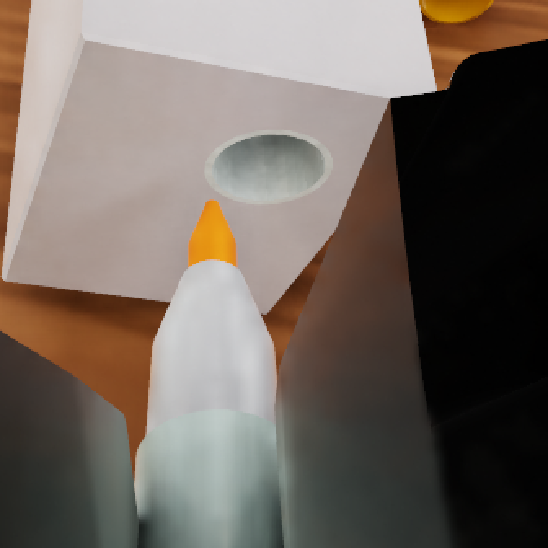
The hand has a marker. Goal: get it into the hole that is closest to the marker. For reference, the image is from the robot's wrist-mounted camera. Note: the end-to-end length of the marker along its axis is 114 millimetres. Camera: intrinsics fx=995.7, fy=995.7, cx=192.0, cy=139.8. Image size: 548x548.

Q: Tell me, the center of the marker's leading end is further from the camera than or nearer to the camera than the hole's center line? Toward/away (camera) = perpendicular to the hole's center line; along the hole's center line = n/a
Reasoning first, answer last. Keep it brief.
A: Leading end at (212, 200), hole at (268, 169)
Gap along the axis ≈ 8.8 mm
Pushed straight in, it lands at (209, 124)
Its miss has a component of 47.1 px nearer to the camera
Scale that way ≈ 5.73 px/mm
Offset = 47.1 / 5.73 = 8.2 mm
Final answer: Nearer
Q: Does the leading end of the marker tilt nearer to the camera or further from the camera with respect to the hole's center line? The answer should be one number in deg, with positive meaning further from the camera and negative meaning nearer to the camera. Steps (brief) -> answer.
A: If it were straight, the marker would be seen about 57° from end-on
It's seen about 48° from end-on
Its back end leans 57 - 48 = 9° nearer to the camera, so its leading end points further from the camera
Final answer: 9
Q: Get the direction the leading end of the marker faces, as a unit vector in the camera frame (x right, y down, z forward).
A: [0.02, -0.70, 0.72]
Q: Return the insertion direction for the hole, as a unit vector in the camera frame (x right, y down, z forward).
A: [-0.02, -0.81, 0.59]
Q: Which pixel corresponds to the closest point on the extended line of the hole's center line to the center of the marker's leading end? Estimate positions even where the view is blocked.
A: (273, 241)
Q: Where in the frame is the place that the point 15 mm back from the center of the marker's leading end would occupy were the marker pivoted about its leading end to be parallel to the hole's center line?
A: (217, 350)
